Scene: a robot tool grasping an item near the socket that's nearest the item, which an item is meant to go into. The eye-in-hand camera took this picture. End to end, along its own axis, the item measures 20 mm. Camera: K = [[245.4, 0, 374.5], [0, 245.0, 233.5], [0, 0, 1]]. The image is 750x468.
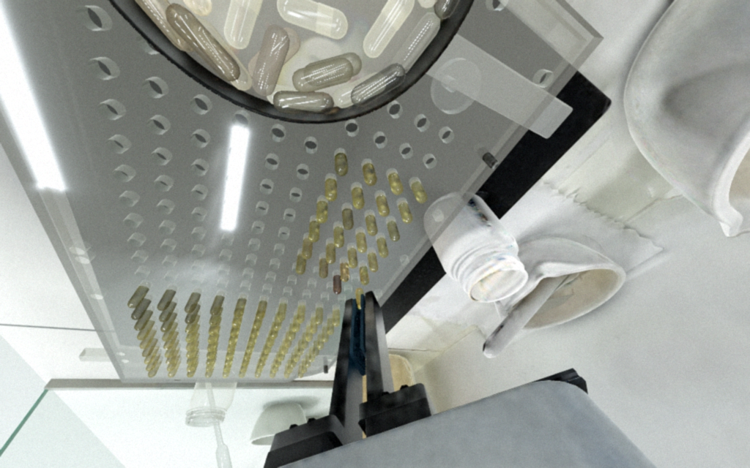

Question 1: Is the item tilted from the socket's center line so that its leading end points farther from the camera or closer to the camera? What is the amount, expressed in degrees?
farther, 9 degrees
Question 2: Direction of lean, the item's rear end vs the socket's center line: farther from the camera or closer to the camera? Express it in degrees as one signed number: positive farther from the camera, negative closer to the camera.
-9
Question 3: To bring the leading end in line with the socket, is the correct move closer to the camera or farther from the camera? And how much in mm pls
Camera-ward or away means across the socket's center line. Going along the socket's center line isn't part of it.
closer, 2 mm
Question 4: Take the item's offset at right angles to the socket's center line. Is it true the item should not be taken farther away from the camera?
Yes
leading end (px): [358, 288]
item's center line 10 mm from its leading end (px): [360, 298]
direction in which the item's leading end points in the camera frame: [-0.15, -0.55, 0.82]
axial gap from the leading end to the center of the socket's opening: 6 mm
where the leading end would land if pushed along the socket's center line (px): [358, 282]
